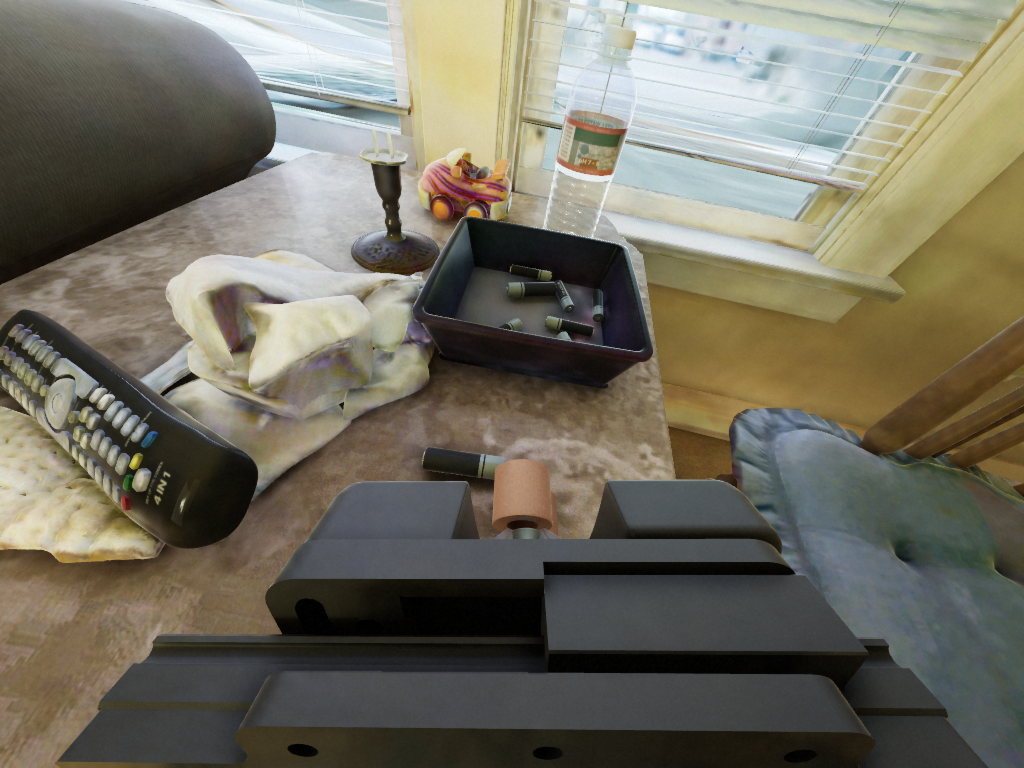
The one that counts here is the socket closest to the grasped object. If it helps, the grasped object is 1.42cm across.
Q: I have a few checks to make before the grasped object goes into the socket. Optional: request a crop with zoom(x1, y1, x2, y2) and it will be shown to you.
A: zoom(470, 470, 570, 570)
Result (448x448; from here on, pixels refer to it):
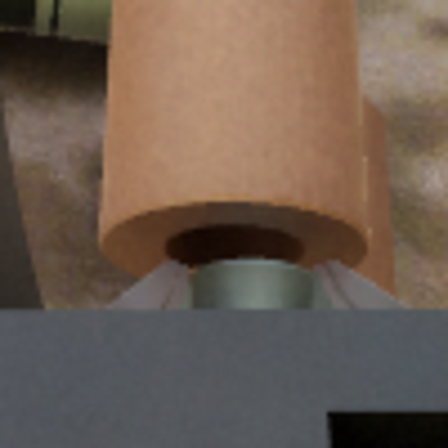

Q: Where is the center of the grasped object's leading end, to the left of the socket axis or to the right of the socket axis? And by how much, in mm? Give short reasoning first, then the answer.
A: Leading end at [251, 267], socket at [234, 249]
Gap along the axis ≈ 2.4 mm
Pushed straight in, it lands at [251, 243]
Its miss has a component of 17.0 px to the right
Scale that way ≈ 9.25 px/mm
Offset = 17.0 / 9.25 = 1.8 mm
Answer: 1.8 mm right

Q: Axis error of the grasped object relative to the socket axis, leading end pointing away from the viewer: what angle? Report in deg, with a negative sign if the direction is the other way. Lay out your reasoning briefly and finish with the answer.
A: Leading end at [251, 267]
10 mm back along its center line: [252, 369]
If it were straight, that would be at [252, 369]
The difference has a component of 0.3 px away from the viewer
At about 2.71 px/mm, that's 0.3 / 2.71 = 0.1 mm
Its back end leans asin(0.1 / 10) = 1° that way, so its leading end points toward the viewer
Answer: -1

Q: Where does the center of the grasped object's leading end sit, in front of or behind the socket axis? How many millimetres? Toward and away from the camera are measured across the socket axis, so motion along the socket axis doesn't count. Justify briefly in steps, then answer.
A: Leading end at [251, 267], socket at [234, 249]
Gap along the axis ≈ 2.4 mm
Pushed straight in, it lands at [251, 243]
Its miss has a component of 6.0 px toward the viewer
Scale that way ≈ 3.14 px/mm
Offset = 6.0 / 3.14 = 1.9 mm
Answer: 1.9 mm in front

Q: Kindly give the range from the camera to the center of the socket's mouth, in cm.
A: 17.5 cm

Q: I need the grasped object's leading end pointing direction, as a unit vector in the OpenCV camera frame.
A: [0.02, -0.76, 0.65]
